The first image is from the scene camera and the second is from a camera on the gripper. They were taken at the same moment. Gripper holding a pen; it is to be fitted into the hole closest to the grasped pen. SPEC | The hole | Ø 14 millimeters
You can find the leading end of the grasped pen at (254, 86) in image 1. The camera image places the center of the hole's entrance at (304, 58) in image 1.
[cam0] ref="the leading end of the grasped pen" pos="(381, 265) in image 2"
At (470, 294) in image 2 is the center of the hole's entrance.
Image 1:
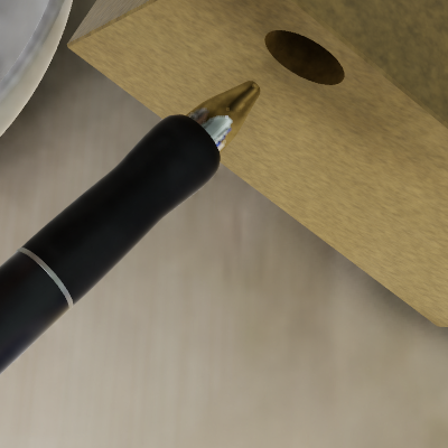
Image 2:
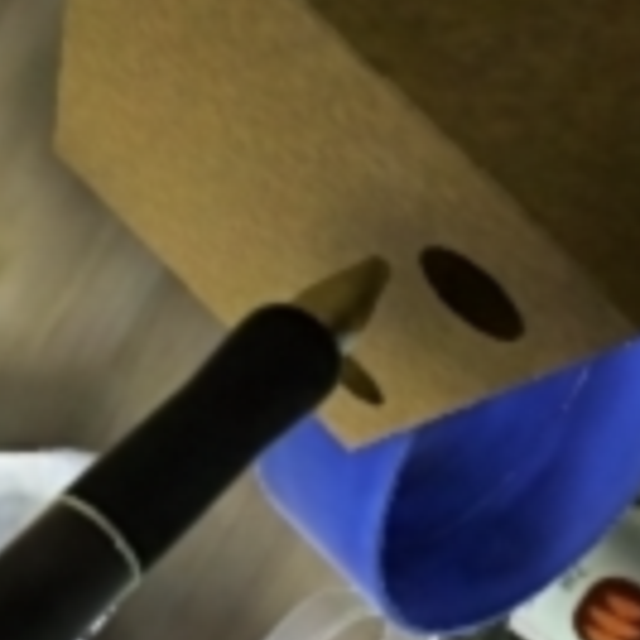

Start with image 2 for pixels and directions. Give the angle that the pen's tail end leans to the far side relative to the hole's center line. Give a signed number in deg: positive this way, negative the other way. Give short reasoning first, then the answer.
If it were straight, the pen would be seen about 69° from end-on
It's seen about 53° from end-on
Its tail end leans 69 - 53 = 16° to the near side, so its leading end points to the far side
Answer: -16
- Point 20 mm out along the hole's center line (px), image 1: (244, 162)
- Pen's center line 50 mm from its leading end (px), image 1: (26, 295)
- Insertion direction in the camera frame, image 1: [0.48, -0.78, 0.39]
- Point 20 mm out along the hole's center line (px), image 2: (339, 416)
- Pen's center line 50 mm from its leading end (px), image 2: (69, 565)
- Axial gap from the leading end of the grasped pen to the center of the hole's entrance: 5.3 mm
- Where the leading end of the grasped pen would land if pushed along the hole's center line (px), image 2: (416, 233)
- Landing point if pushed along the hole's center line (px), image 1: (269, 61)
